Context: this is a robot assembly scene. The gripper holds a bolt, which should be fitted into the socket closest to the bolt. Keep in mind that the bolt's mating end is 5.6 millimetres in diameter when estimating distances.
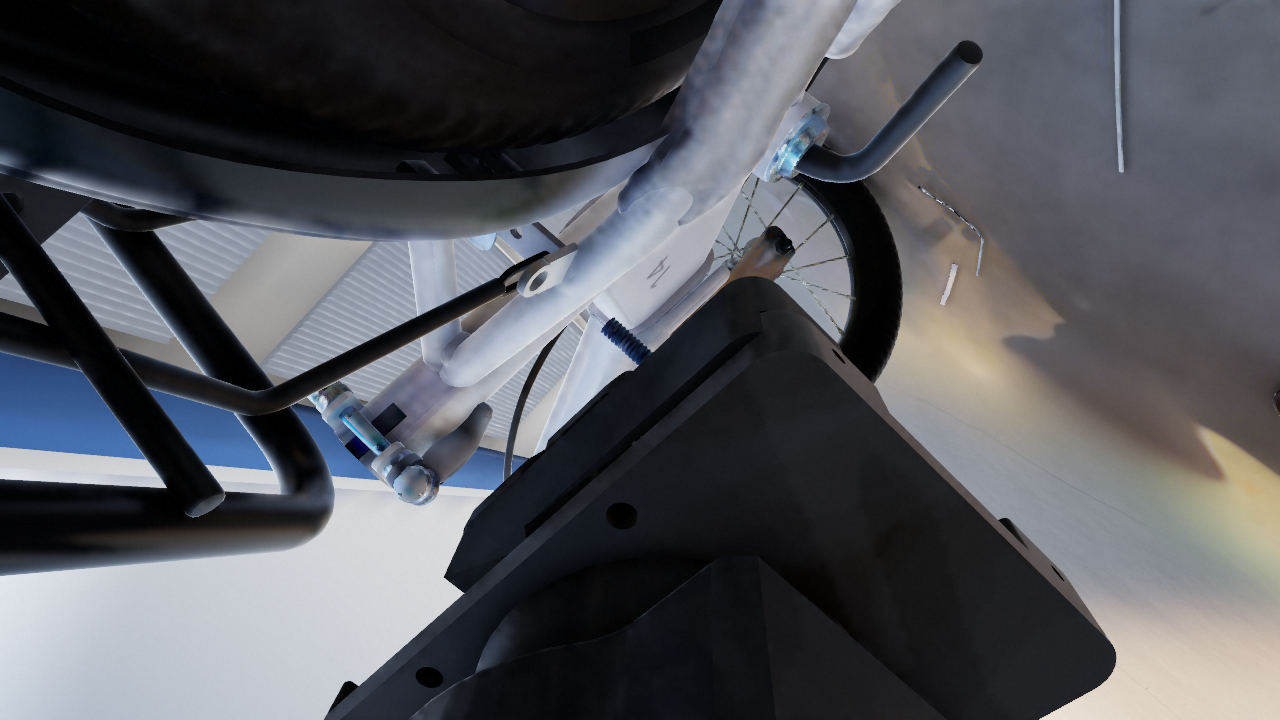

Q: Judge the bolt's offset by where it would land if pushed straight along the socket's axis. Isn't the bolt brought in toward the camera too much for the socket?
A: Yes
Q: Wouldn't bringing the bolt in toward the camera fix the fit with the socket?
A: No
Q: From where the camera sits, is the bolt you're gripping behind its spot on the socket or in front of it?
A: In front
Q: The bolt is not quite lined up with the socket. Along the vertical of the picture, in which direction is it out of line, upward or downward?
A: Upward
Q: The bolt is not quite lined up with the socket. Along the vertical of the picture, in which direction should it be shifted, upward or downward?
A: Downward
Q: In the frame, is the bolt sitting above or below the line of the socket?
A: Above
